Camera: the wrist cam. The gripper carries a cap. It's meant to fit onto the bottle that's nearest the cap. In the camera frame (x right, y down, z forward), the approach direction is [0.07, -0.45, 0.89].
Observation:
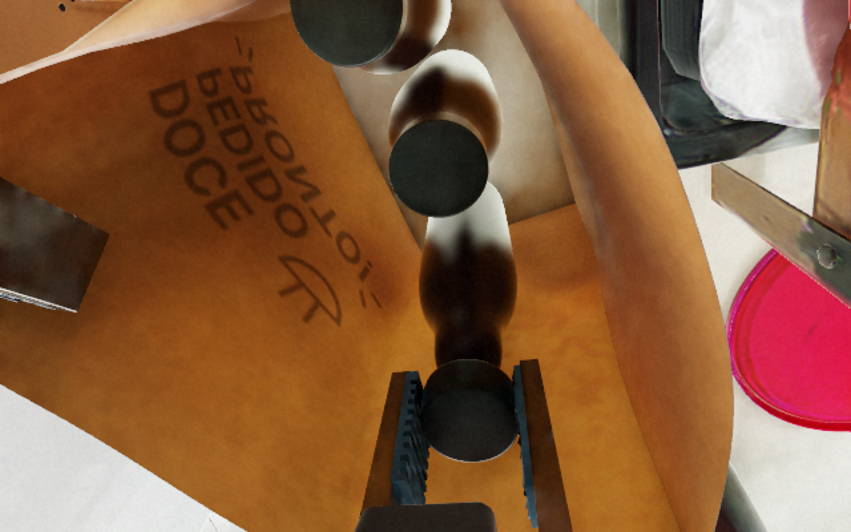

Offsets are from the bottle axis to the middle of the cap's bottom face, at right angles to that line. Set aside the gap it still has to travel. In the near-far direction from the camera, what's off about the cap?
It's too near the camera.
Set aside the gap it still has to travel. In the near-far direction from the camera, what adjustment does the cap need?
Move it farther from the camera.
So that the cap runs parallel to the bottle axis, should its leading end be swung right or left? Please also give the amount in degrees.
Left, 1.6°
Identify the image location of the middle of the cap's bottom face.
[469, 395]
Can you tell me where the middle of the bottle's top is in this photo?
[468, 367]
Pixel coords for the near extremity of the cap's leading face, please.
[469, 357]
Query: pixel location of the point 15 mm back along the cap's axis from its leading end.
[468, 427]
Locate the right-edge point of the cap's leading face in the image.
[516, 397]
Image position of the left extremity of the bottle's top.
[440, 367]
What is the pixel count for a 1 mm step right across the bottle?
2.6
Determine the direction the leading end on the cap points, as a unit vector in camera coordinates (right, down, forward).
[0.10, -0.44, 0.89]
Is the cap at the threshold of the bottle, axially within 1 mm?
No
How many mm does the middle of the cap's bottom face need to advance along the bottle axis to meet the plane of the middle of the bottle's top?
21 mm
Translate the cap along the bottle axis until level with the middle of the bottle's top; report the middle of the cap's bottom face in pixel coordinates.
[469, 357]
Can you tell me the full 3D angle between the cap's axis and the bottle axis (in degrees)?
1.6°
